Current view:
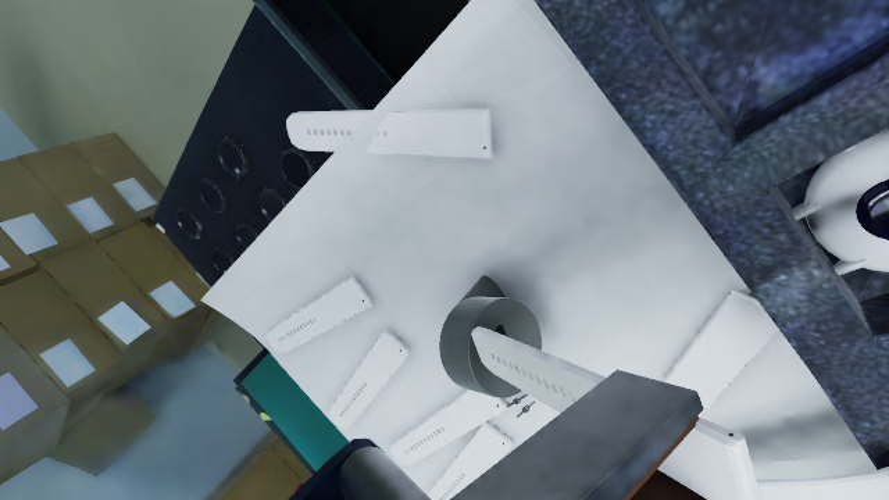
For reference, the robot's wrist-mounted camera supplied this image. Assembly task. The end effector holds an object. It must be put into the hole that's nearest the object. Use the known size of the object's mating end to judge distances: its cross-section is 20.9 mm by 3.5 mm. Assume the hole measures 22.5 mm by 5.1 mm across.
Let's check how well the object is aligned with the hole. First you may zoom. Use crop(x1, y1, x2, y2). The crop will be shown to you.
crop(340, 150, 670, 480)
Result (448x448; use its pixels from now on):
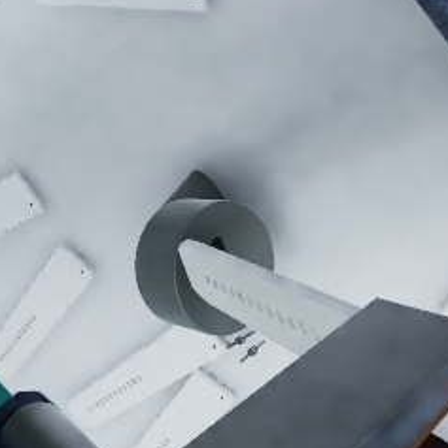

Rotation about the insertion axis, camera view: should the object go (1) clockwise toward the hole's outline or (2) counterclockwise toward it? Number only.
2

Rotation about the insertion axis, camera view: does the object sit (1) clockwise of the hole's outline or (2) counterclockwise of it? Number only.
1

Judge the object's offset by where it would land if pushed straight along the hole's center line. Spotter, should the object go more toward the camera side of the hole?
No

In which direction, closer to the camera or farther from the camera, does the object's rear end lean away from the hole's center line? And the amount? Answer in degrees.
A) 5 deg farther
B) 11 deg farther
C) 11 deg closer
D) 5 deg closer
C

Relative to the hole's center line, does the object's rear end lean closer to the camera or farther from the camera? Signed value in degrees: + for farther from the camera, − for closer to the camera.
-11

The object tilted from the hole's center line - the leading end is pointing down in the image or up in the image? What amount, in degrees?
Up, 9 deg

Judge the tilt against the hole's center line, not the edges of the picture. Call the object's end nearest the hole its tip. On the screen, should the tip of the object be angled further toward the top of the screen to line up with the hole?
No
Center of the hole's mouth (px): (227, 267)
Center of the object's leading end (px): (186, 264)
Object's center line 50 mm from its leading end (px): (279, 311)
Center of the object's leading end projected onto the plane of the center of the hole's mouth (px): (182, 263)
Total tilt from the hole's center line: 14 deg
